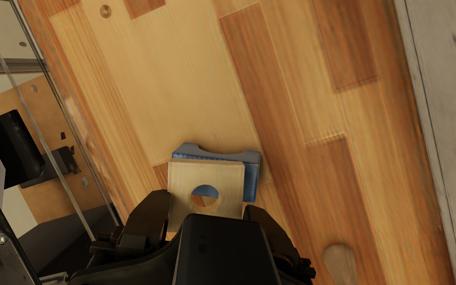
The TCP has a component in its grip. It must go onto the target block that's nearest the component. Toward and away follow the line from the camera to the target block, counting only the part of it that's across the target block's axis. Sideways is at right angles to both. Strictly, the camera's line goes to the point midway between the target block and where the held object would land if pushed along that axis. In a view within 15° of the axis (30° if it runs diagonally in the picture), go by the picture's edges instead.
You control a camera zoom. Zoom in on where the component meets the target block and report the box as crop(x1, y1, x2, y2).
crop(110, 60, 290, 240)
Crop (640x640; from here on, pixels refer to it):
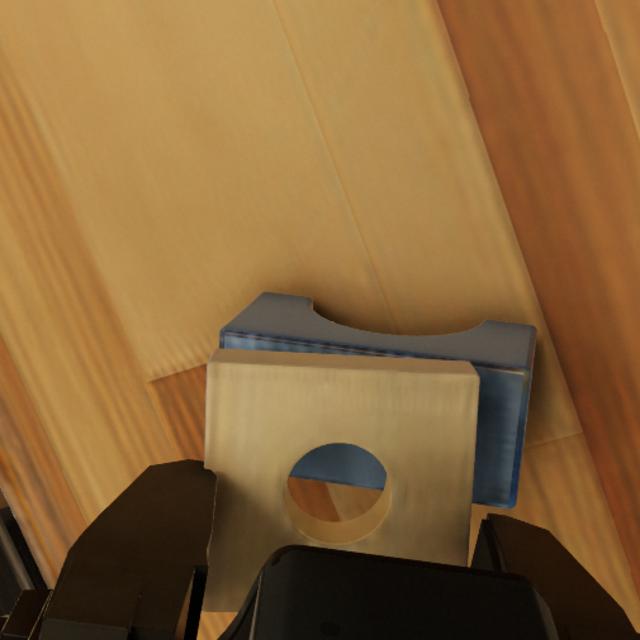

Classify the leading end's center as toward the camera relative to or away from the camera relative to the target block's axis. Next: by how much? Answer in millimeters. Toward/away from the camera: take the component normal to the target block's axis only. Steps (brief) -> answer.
Leading end at (338, 471), target block at (366, 420)
Gap along the axis ≈ 22.8 mm
Pushed straight on, it lands at (365, 421)
Its miss has a component of 2.1 px away from the camera
Scale that way ≈ 4.72 px/mm
Offset = 2.1 / 4.72 = 0.4 mm
Answer: Away, 0.4 mm

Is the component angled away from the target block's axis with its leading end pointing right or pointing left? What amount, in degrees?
Left, 10°

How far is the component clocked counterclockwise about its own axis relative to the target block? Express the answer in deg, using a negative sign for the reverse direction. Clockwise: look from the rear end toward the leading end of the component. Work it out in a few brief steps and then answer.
Across its leading end, its midline runs from (208, 468) to (464, 475)
Matched to the target block, that would run from (209, 465) to (464, 477)
So it's rolled about 1° counterclockwise
Answer: 1

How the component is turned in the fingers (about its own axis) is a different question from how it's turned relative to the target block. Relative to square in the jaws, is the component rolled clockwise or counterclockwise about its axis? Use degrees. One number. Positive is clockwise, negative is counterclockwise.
-7

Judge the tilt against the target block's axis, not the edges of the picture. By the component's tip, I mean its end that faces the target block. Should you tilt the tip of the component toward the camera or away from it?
toward
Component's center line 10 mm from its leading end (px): (340, 492)
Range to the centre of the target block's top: 20.1 cm
